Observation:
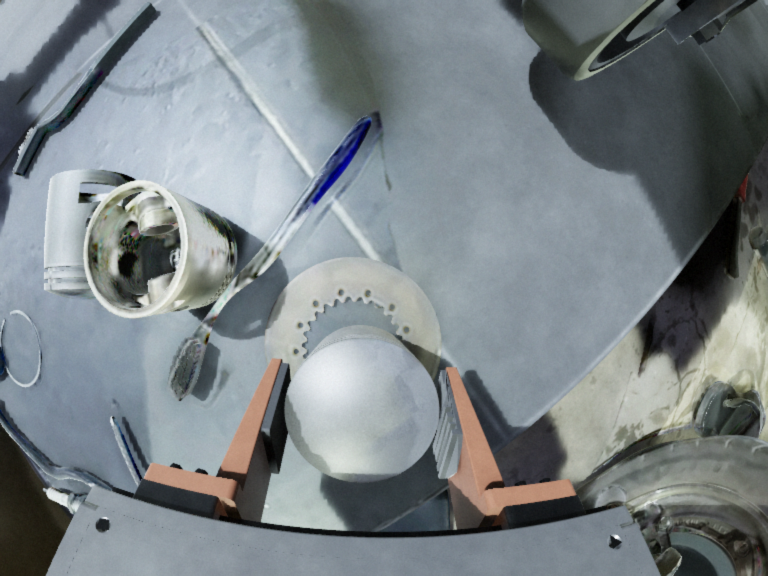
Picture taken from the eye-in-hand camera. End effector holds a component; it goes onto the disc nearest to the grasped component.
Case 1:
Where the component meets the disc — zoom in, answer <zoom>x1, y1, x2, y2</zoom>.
<zoom>240, 100, 600, 460</zoom>
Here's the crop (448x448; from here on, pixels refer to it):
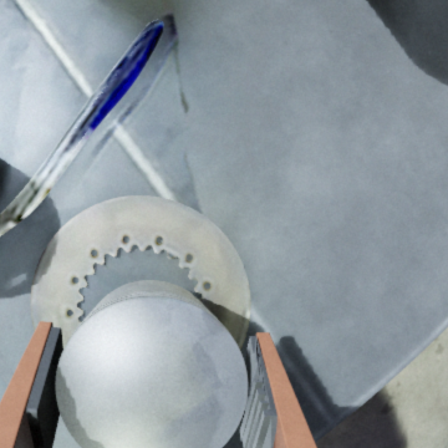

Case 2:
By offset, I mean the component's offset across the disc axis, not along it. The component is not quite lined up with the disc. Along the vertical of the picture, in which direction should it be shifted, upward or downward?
Upward

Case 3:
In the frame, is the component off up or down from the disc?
down

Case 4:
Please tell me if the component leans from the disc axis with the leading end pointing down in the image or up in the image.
Down

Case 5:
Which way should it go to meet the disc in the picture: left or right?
Left

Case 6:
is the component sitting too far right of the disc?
yes
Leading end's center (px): (150, 347)
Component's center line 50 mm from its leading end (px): (151, 382)
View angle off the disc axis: 10°
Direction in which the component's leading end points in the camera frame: [-0.07, 0.03, 1.00]
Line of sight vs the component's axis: 13°

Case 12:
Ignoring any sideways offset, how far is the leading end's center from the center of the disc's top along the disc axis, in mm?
Unclear from nearly end-on: roughly 0 to 15 mm. A side view would settle it.
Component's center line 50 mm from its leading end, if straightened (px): (150, 388)
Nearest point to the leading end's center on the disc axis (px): (139, 311)
